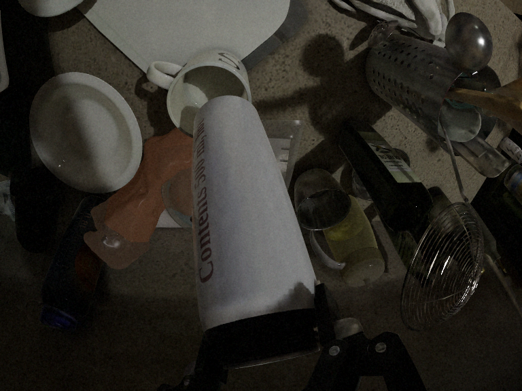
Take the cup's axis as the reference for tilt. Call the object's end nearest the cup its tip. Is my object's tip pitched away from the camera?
No.
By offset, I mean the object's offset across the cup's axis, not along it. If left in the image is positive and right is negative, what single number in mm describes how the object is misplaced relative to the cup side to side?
-23 mm
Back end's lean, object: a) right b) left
a
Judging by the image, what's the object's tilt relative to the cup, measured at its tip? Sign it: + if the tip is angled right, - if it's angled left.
-7°
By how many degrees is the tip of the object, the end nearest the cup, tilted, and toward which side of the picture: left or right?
7° to the left
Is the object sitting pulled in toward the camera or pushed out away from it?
Pushed out away from the camera, 14 mm.
